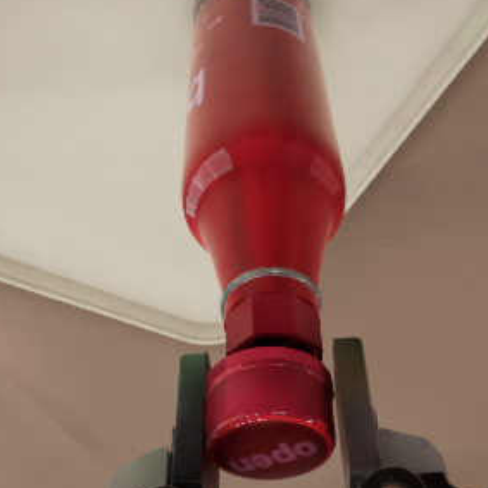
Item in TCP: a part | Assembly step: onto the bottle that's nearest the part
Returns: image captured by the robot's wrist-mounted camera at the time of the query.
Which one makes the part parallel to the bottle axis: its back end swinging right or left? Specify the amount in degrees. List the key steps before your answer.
Leading end at [268, 387]
10 mm back along its center line: [270, 423]
If it were straight, that would be at [270, 423]
The difference has a component of 0.8 px left
At about 4.55 px/mm, that's 0.8 / 4.55 = 0.2 mm
Its back end leans asin(0.2 / 10) = 1° that way, so its leading end points right
Answer: right, 1°

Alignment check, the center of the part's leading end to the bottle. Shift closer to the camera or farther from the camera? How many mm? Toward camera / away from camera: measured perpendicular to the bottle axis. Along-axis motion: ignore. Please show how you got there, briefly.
Leading end at [268, 387], bottle at [275, 364]
Gap along the axis ≈ 7.1 mm
Pushed straight on, it lands at [267, 363]
Its miss has a component of 1.5 px closer to the camera
Scale that way ≈ 2.66 px/mm
Offset = 1.5 / 2.66 = 0.6 mm
Answer: farther, 0.6 mm
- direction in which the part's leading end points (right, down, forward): [-0.04, -0.80, 0.59]
